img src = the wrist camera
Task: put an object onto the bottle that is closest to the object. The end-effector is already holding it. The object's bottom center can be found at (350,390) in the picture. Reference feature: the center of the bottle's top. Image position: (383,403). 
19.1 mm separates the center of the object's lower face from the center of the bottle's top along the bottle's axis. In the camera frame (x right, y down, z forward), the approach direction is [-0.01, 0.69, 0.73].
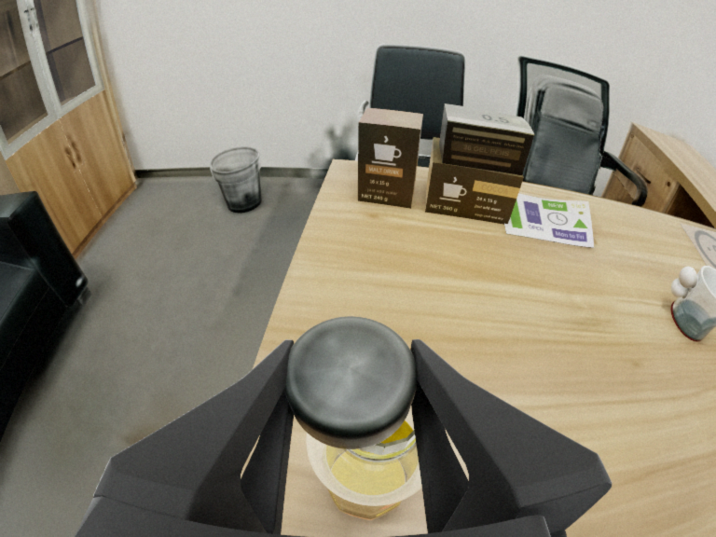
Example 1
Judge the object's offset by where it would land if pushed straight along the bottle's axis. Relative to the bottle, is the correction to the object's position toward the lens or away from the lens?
Away from the lens
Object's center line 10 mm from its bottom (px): (350,378)
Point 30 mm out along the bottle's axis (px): (390,369)
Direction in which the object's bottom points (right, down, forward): [0.00, 0.68, 0.73]
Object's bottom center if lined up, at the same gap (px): (387,383)
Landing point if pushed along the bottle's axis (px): (351,409)
